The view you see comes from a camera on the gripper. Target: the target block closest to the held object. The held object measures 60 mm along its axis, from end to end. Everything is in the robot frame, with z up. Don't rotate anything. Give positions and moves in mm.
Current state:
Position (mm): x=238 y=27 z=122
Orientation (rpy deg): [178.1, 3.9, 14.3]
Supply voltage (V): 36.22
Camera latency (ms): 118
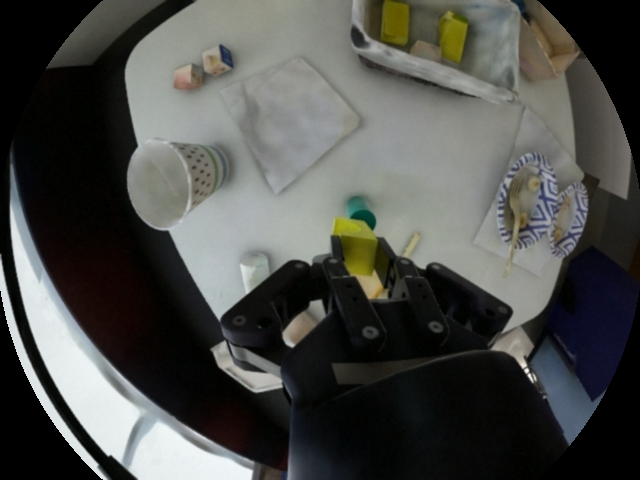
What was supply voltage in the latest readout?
36.22 V
